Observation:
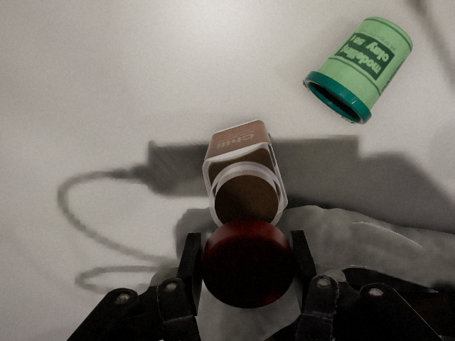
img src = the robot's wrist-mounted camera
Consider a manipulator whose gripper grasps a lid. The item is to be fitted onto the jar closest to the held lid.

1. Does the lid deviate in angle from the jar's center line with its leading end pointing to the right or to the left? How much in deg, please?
0 deg
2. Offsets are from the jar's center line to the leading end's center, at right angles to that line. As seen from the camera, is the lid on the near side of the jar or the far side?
far
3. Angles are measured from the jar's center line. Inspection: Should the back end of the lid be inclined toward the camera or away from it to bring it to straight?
The back end should be inclined 4° toward the camera.
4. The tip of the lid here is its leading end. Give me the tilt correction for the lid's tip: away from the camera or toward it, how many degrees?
Away from the camera, 4°
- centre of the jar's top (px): (246, 205)
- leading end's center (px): (247, 255)
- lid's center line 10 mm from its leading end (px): (247, 267)
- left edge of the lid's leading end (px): (203, 256)
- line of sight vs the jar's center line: 24 deg
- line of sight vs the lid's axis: 36 deg
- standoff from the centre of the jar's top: 0.0076 m
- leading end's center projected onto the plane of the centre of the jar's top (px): (247, 247)
